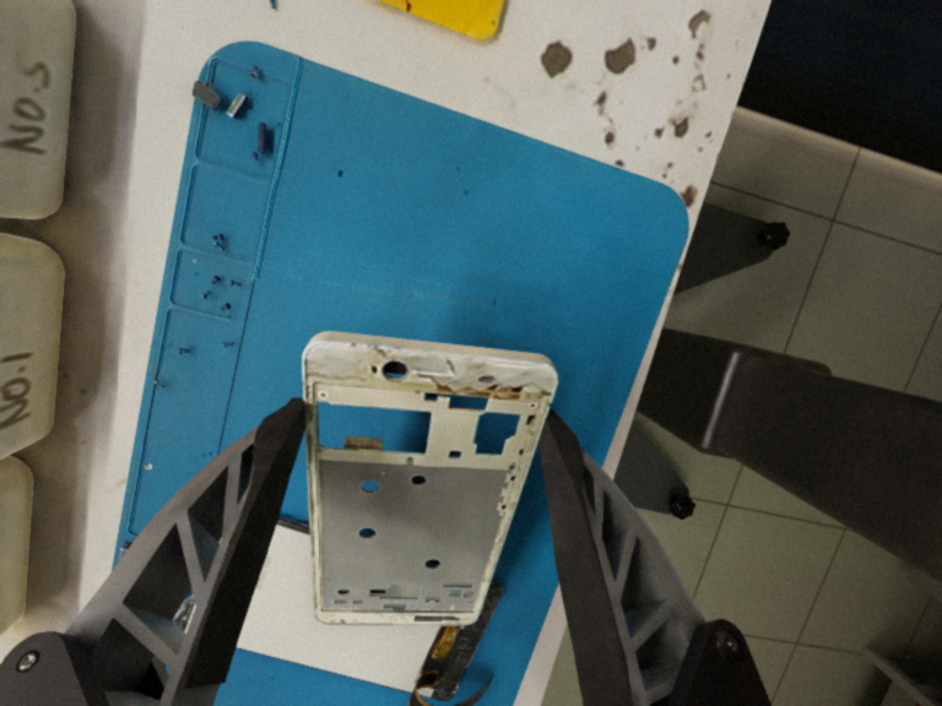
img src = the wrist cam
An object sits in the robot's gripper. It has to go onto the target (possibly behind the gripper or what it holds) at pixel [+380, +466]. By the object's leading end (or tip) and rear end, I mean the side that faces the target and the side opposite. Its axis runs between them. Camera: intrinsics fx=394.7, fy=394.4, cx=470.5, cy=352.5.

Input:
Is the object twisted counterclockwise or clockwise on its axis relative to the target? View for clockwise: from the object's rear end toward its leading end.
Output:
Counterclockwise

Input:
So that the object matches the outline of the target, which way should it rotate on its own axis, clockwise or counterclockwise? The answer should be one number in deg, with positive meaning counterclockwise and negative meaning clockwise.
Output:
-9

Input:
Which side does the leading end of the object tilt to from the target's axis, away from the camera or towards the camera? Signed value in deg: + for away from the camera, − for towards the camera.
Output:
-20

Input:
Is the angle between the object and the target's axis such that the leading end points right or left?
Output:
Left

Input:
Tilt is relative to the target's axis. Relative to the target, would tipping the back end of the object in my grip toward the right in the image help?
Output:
No

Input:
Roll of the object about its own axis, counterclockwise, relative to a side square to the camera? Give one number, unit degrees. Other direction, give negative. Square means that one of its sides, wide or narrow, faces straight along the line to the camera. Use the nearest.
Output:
-4
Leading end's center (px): (414, 509)
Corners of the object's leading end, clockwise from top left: (306, 327), (559, 355), (476, 613), (317, 611)
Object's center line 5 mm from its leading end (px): (413, 520)
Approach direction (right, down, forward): [-0.09, -0.18, 0.98]
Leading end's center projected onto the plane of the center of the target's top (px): (417, 473)
